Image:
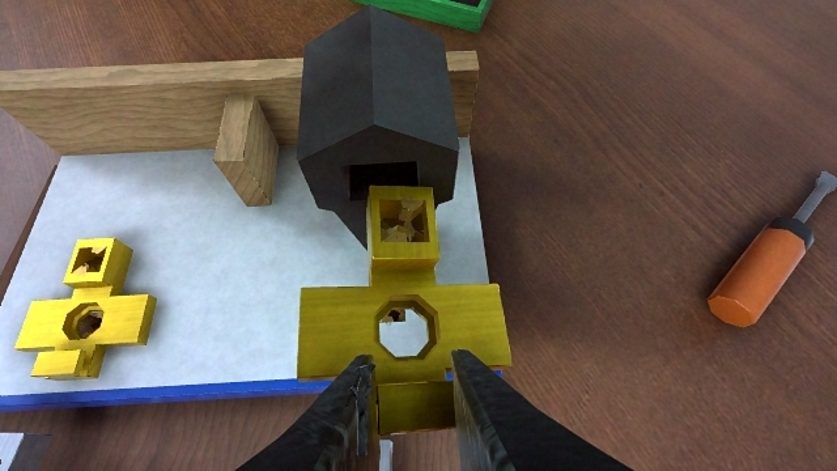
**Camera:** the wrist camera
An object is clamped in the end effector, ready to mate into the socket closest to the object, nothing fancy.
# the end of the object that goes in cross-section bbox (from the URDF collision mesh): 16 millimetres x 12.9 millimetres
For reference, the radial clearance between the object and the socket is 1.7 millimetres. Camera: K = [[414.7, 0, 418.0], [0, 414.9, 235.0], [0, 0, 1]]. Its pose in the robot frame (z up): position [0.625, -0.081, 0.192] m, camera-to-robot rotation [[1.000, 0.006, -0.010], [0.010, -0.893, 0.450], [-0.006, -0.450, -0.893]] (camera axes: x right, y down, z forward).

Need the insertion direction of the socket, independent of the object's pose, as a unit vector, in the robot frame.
[-0.08, 1.00, 0.00]
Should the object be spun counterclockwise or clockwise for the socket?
Counterclockwise
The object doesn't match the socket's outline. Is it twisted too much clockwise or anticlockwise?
clockwise
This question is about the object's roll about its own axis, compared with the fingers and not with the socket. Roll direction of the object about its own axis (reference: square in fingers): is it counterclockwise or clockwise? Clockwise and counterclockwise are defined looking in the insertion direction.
clockwise
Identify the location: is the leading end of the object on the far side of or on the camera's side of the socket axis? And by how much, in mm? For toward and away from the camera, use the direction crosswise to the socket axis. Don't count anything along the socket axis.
3 mm to the far side
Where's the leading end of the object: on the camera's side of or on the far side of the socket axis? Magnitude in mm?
3 mm to the far side
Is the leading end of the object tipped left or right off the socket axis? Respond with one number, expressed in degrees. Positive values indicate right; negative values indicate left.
-0.5
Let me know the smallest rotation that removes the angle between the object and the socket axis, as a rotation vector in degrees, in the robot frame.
[0, 0, 0]
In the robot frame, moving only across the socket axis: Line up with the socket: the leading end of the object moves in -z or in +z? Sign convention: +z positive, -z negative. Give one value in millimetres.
3
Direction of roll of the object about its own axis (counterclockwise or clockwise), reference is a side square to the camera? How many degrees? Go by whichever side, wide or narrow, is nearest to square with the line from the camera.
9.6° clockwise
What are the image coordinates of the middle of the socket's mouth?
(382, 182)
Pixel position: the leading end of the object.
(398, 199)
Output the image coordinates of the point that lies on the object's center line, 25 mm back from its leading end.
(404, 288)
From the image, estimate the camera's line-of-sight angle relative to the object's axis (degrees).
58.6
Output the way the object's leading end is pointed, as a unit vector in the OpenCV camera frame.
[-0.08, -0.89, 0.44]
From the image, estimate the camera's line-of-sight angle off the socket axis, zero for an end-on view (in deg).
55.8
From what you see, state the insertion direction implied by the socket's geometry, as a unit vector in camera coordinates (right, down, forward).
[-0.07, -0.89, 0.45]
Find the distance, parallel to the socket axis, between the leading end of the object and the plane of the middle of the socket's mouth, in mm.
3 mm
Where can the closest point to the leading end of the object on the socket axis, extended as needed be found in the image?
(382, 193)
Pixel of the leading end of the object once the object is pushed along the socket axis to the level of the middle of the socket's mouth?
(397, 188)
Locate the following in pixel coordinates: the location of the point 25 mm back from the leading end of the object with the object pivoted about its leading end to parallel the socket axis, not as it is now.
(403, 288)
